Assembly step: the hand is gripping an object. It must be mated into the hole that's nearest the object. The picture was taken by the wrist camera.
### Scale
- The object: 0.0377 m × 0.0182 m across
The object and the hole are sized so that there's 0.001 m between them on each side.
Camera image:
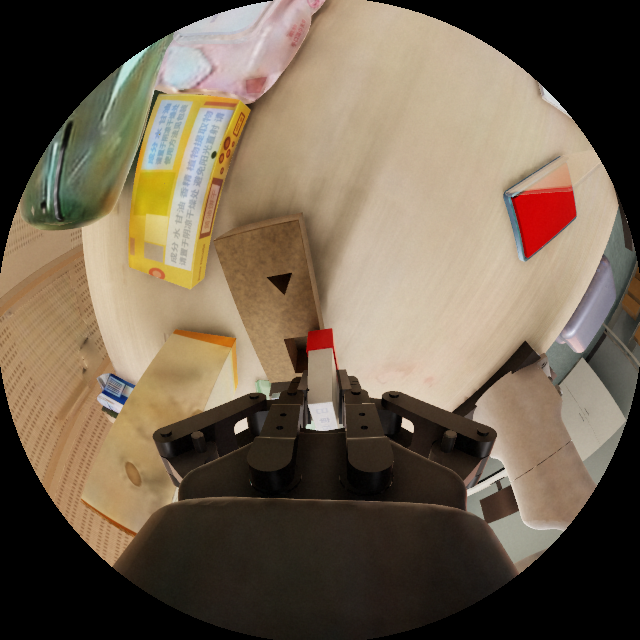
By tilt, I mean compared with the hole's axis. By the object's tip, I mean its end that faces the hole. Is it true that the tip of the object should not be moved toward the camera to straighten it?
No
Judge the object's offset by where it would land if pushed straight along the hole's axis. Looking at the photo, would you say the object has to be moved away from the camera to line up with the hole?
Yes
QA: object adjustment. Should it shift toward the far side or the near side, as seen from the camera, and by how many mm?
Far side, 11.1 mm
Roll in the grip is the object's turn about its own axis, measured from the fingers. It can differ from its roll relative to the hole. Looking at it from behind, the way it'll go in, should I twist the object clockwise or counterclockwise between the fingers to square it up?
clockwise
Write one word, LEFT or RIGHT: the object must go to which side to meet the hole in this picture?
LEFT
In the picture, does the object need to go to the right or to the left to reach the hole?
It needs to go to the left.
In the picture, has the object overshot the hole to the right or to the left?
It has overshot to the right.
